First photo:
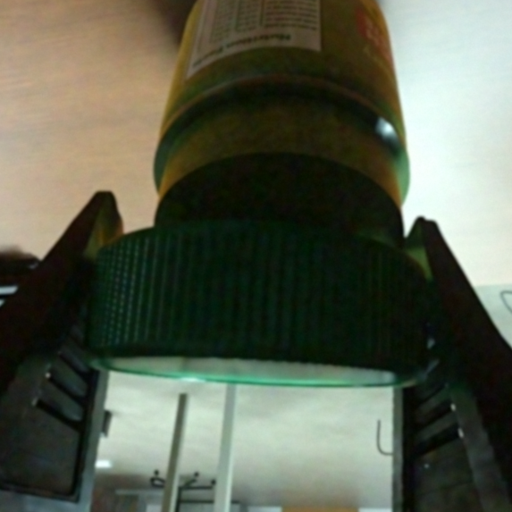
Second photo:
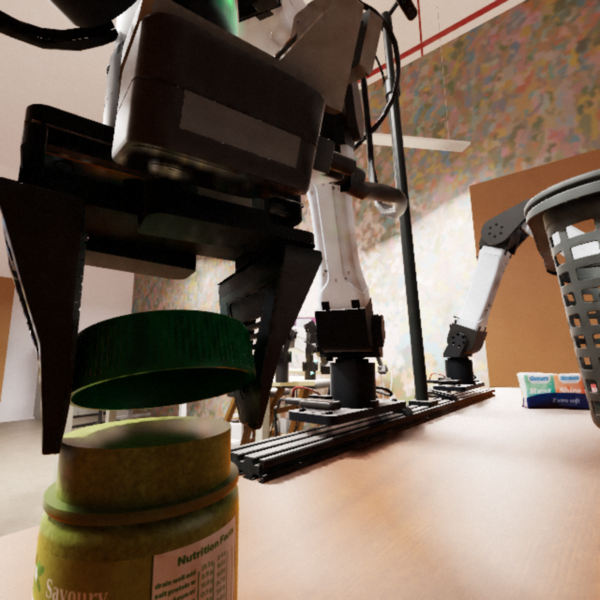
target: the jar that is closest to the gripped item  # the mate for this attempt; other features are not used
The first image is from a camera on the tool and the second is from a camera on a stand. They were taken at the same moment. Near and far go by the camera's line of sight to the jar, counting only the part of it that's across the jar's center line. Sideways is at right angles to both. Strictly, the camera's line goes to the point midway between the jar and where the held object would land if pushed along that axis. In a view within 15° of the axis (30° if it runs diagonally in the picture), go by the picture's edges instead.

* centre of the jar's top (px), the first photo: (278,245)
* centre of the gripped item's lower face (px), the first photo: (261,279)
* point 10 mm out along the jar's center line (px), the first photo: (277,280)
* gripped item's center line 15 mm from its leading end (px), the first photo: (257,350)
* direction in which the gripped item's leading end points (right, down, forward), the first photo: [0.05, -0.95, 0.30]
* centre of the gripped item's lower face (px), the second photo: (169,391)
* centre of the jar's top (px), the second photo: (152,428)
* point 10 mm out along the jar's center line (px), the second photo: (154,402)
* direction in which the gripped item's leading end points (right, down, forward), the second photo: [0.19, 0.90, -0.38]
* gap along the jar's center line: 14.3 mm
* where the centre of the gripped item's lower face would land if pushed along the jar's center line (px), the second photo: (167,430)
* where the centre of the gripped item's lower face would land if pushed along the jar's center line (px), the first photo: (265,226)
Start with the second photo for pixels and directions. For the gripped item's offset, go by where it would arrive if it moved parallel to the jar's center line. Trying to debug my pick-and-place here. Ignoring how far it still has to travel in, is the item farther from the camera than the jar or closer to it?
Closer
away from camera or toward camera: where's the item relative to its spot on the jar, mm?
toward camera, 5.8 mm
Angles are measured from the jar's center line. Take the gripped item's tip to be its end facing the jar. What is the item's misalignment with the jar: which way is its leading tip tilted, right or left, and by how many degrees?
Right, 5 degrees
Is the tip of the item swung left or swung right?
It's swung right.
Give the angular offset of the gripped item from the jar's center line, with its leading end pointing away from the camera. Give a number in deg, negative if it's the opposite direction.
-16
